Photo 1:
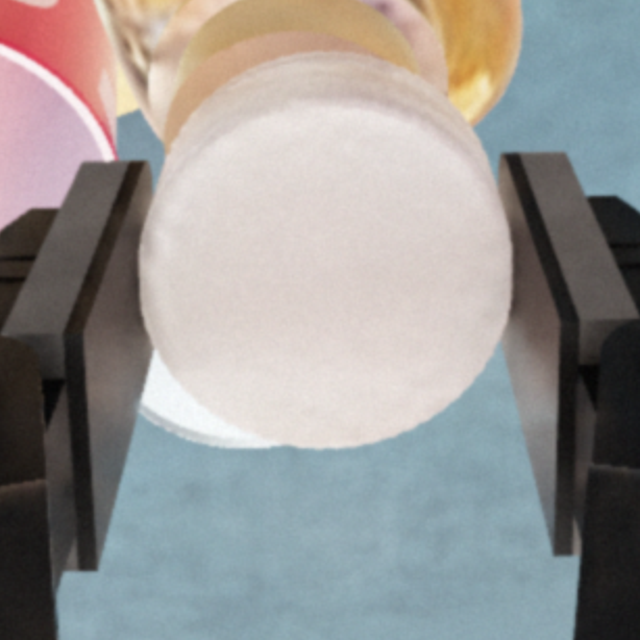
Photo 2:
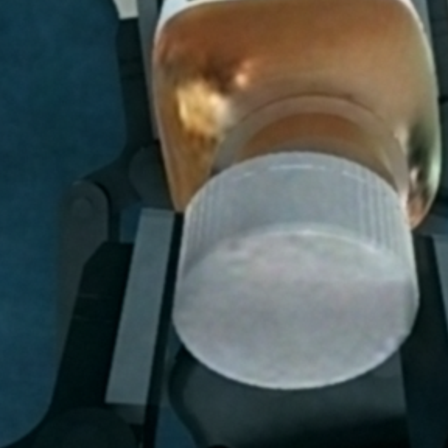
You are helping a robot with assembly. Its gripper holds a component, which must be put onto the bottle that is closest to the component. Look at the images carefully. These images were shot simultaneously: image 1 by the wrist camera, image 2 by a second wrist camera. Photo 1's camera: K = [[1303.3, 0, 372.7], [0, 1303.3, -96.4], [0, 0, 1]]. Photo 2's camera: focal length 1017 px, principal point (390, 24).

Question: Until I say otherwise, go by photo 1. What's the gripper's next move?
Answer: Tilt the component's rear end 16 degrees further from the camera, pivoting on its leading end. Shift the component 3.9 mm to the left and 1.5 mm nearer to the camera. Then slide it straight on.
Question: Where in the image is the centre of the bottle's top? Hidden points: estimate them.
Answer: (297, 145)
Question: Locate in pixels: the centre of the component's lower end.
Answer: (327, 212)
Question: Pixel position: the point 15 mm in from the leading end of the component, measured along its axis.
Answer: (326, 275)
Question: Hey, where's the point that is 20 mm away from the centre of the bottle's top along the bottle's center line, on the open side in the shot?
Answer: (289, 262)
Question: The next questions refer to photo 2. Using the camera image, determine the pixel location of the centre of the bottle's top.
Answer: (312, 216)
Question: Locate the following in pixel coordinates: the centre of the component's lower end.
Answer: (296, 236)
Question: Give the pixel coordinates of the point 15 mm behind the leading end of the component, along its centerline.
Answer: (296, 306)
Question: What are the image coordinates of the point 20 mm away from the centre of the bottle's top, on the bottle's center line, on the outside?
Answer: (321, 278)
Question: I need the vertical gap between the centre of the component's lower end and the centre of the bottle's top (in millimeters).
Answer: 10.1 mm
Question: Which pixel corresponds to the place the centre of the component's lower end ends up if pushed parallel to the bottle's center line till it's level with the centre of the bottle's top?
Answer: (293, 206)
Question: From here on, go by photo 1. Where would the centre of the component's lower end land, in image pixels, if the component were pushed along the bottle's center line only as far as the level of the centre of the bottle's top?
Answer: (329, 156)
